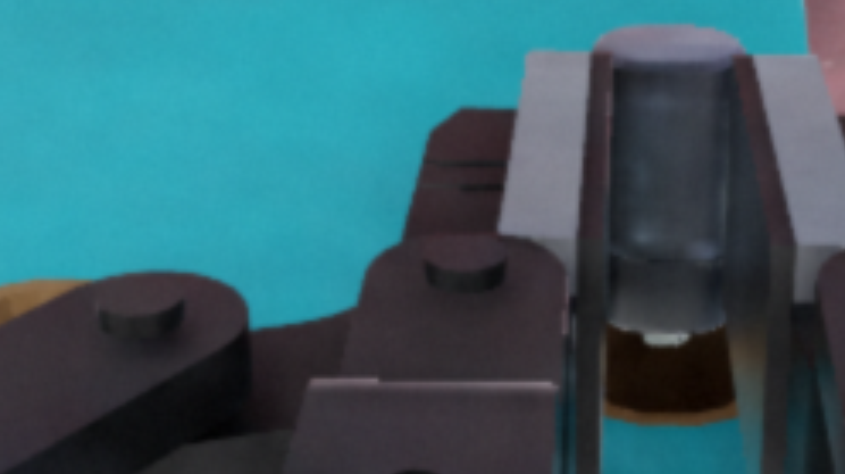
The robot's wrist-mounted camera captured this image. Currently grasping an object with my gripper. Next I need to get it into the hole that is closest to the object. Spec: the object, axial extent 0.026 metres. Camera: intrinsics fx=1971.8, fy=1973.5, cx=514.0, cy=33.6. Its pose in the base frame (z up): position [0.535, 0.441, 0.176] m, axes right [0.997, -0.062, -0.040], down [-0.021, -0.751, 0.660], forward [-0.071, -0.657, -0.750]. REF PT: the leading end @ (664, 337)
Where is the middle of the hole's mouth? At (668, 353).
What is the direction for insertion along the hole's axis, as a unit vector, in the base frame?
[-0.02, -1.00, 0.00]
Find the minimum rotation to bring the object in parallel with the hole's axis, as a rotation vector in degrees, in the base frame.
[22, 0, 1]
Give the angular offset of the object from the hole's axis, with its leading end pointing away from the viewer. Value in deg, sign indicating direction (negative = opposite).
-22.1
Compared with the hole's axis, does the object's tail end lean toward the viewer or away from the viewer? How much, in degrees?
Away, 22.1°
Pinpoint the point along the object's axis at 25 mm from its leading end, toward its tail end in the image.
(669, 59)
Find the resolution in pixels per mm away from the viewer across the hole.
9.1
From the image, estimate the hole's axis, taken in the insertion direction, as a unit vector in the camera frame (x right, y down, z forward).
[0.04, 0.75, 0.66]
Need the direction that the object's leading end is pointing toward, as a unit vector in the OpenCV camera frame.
[0.01, 0.94, 0.33]
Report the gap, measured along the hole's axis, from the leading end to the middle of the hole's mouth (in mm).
2.5 mm
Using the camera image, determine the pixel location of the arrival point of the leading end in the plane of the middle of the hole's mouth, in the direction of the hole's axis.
(663, 356)
